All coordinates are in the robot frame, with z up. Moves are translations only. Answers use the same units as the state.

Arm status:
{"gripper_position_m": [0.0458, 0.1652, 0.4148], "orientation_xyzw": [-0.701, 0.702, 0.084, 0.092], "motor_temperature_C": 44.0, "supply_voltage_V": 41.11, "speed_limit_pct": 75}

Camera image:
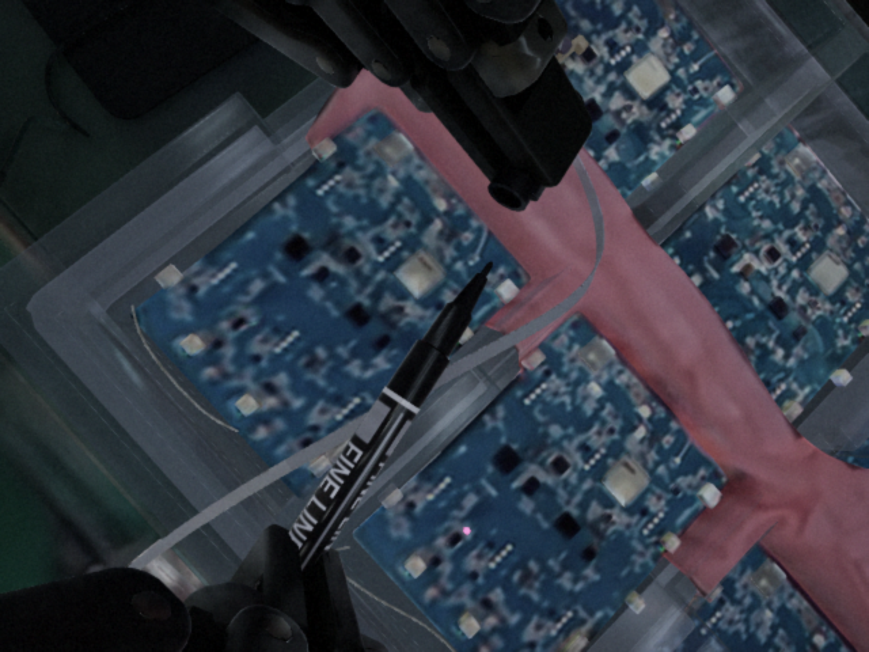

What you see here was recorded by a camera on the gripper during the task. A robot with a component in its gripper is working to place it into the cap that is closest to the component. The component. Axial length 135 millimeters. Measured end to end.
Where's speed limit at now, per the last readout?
75%
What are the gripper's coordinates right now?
[0.0458, 0.1652, 0.4148]
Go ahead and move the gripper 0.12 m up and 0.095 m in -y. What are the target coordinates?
[0.0458, 0.0702, 0.5348]
